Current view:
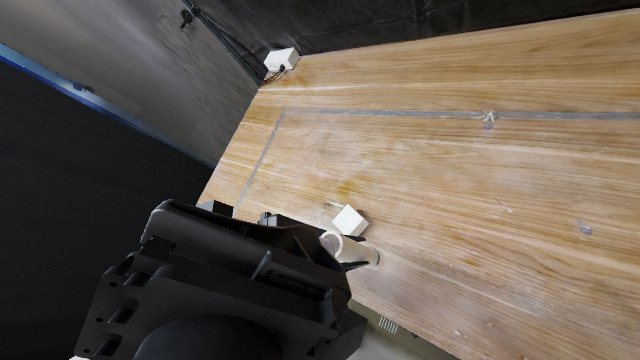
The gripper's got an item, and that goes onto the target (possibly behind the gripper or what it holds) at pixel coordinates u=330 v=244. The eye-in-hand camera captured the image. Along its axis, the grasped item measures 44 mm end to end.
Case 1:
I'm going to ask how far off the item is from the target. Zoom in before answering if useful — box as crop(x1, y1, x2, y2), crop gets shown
crop(270, 190, 370, 290)
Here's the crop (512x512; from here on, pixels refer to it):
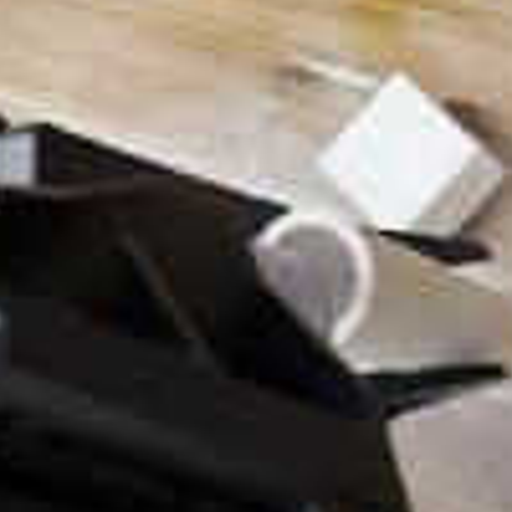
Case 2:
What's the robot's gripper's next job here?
Swing the item's tail end 26° nearer to the camera, pivoting on its leading end. Shift the item 13 mm toward the top of the picture and 1 mm further from the camera. Then slide it straight on.
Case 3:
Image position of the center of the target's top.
(307, 278)
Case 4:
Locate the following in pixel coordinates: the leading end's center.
(274, 344)
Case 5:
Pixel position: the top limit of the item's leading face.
(293, 250)
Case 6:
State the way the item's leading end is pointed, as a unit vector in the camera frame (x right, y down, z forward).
[0.78, 0.34, 0.52]
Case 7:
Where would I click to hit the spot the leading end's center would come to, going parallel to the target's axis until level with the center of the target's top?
(297, 349)
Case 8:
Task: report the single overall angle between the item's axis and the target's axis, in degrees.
26°
